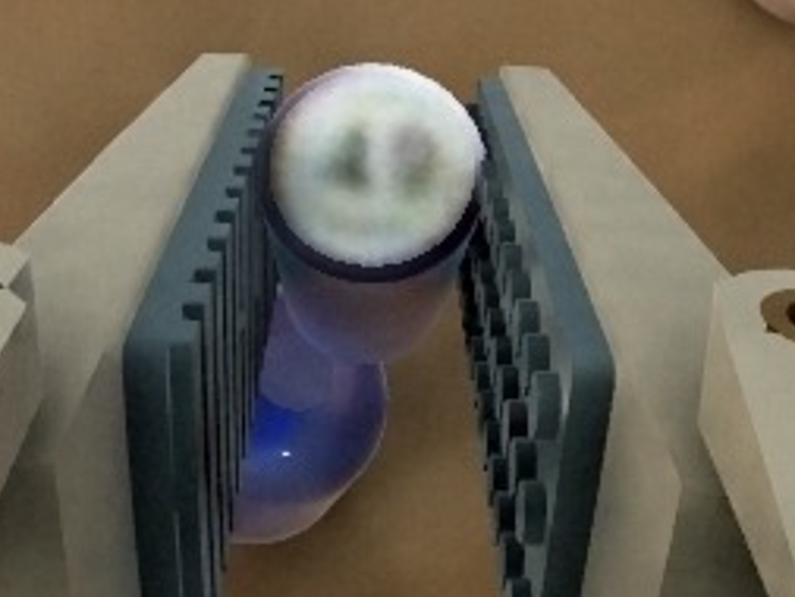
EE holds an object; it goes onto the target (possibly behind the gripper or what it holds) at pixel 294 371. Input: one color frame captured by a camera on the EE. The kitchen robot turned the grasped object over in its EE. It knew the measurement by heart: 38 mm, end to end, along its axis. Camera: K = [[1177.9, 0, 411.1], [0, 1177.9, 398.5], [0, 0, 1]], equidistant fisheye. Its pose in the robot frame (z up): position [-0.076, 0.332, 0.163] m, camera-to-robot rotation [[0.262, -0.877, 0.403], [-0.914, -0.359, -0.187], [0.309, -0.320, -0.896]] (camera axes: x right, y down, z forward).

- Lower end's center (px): (364, 285)
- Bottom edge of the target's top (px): (291, 442)
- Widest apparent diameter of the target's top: 148 px
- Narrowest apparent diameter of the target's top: 135 px
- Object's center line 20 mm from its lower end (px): (368, 232)
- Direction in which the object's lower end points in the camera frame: [-0.05, 0.13, 0.99]
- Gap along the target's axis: 25 mm
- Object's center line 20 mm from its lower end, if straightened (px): (427, 192)
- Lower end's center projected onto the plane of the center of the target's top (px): (307, 369)
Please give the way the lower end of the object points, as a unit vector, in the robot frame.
[0.27, -0.18, -0.94]
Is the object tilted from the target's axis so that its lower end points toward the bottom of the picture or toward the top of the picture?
Up
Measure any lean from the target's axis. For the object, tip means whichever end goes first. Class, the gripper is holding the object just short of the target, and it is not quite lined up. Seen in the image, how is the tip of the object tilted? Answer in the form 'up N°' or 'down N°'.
up 12.2°
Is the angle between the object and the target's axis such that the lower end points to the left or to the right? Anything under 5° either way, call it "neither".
Right
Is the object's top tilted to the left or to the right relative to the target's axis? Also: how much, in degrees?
14.6° left
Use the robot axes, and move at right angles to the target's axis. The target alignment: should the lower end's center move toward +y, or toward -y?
+y
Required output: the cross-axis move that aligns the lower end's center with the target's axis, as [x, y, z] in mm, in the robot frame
[-0.8, 1.5, 0.0]
